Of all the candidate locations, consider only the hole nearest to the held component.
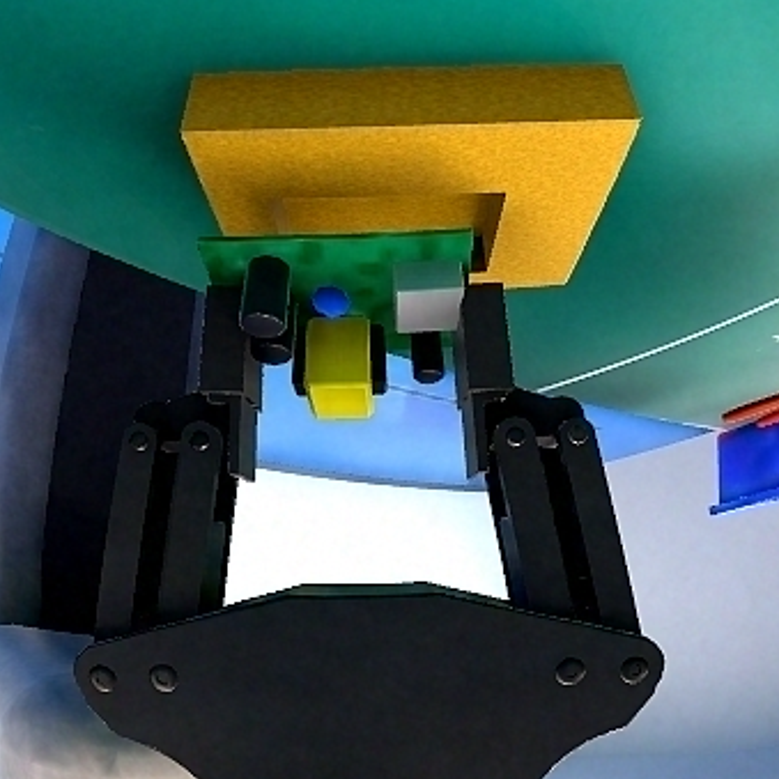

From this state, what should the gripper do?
Tilt the held component's tail end 13° farther from the camera, pivoting on its leading end. Move the held component 9.9 mm right and 13.7 mm farther from the camera. Then guide it straight in.
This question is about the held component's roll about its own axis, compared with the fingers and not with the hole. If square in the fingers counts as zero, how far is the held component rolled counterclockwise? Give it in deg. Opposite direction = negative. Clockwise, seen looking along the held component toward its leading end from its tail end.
2
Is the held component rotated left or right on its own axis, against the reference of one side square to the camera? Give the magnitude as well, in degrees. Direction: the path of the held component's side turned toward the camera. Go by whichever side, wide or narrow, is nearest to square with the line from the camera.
5° left
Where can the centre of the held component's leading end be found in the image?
(341, 296)
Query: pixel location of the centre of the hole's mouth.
(388, 240)
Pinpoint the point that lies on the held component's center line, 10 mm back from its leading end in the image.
(340, 340)
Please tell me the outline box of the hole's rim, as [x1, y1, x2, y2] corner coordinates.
[267, 191, 506, 278]
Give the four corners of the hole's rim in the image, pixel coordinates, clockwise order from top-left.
(267, 198), (506, 191), (486, 272), (292, 278)
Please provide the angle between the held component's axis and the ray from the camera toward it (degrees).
53
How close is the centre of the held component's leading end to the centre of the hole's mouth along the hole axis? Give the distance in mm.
20.0 mm
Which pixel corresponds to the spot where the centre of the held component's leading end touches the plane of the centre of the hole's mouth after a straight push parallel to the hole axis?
(342, 208)
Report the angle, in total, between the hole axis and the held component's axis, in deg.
13
